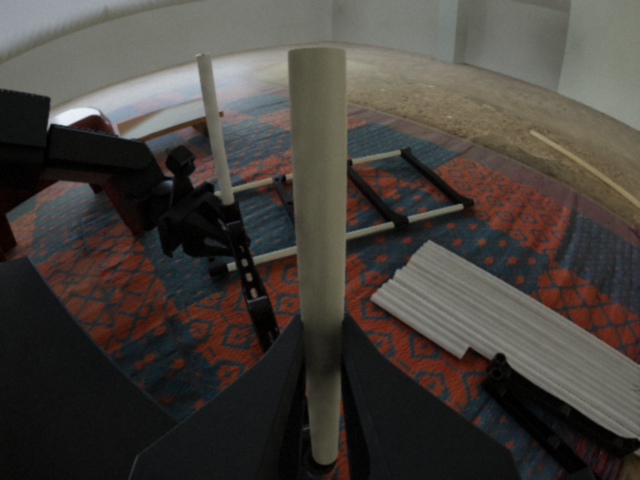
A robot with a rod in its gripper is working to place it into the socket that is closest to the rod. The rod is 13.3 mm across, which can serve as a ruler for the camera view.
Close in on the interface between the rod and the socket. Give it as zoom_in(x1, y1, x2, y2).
zoom_in(280, 380, 380, 480)
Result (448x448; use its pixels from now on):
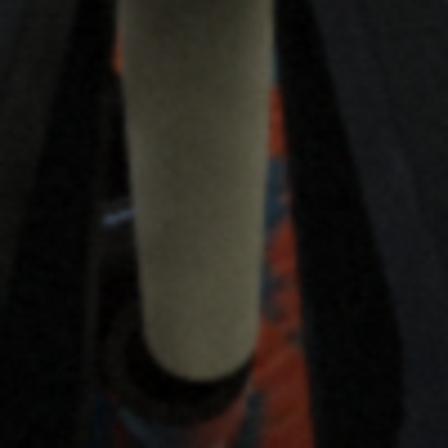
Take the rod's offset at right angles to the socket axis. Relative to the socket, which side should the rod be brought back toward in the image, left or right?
Left
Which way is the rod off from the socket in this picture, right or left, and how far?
Right, 3 mm
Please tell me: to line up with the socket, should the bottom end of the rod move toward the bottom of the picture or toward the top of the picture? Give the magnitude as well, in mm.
Down, 1 mm
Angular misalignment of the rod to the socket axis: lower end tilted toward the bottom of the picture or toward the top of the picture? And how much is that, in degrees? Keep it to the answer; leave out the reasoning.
Down, 13°
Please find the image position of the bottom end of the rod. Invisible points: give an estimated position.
(201, 332)
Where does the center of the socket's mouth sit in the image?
(177, 356)
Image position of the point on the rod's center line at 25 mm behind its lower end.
(199, 240)
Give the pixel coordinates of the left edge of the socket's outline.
(123, 356)
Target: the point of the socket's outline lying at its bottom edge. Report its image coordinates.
(177, 405)
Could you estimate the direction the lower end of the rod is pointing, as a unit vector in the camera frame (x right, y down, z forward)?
[0.02, 0.89, 0.45]
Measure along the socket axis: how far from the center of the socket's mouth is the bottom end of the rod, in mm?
Can't tell exactly when looking along the axis: probably 0 to 17 mm. A look from the side would help.
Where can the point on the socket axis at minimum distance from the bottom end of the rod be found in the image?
(175, 337)
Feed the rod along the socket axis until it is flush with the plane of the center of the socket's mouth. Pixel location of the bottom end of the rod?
(202, 351)
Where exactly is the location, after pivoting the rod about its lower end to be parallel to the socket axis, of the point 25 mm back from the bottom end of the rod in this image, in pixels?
(199, 286)
